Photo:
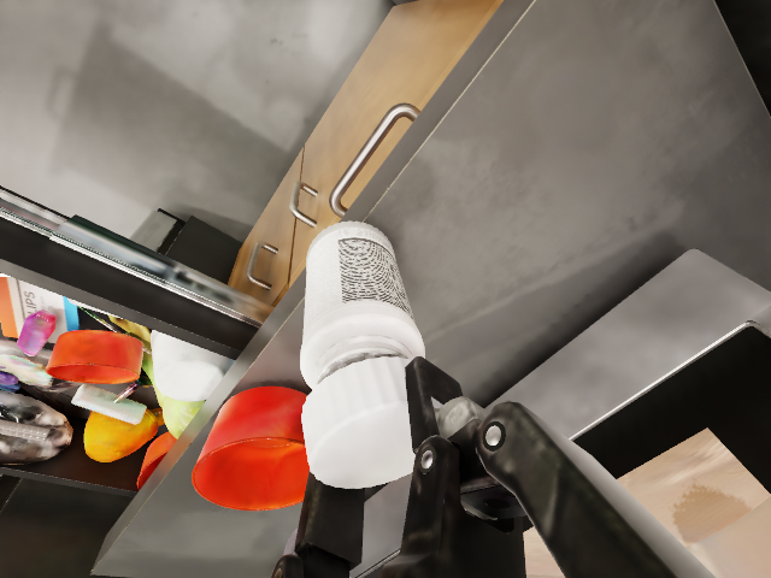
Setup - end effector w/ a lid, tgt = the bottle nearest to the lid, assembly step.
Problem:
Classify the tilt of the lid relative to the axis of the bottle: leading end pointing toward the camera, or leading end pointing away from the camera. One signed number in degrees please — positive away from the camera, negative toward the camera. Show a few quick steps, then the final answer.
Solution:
If it were straight, the lid would be seen about 53° from end-on
It's seen about 56° from end-on
Its rear end leans 56 - 53 = 3° away from the camera, so its leading end points toward the camera
Final answer: -3
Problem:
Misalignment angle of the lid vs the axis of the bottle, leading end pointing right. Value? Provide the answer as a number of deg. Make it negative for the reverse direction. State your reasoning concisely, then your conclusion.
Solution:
Leading end at (370, 403)
10 mm back along its center line: (377, 427)
If it were straight, that would be at (373, 426)
The difference has a component of 3.4 px right
At about 2.81 px/mm, that's 3.4 / 2.81 = 1.2 mm
Its rear end leans asin(1.2 / 10) = 7° that way, so its leading end points left
Final answer: -7
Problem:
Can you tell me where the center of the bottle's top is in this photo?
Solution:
(367, 390)
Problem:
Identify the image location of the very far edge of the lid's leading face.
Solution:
(374, 439)
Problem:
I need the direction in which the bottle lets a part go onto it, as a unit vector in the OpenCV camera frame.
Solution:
[-0.15, -0.57, 0.81]
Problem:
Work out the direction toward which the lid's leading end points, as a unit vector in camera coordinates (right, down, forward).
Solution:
[-0.27, -0.59, 0.76]
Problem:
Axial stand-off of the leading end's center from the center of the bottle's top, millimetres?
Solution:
6.0 mm
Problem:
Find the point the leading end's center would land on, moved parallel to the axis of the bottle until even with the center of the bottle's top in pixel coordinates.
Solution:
(368, 391)
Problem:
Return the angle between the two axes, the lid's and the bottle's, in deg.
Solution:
8 degrees
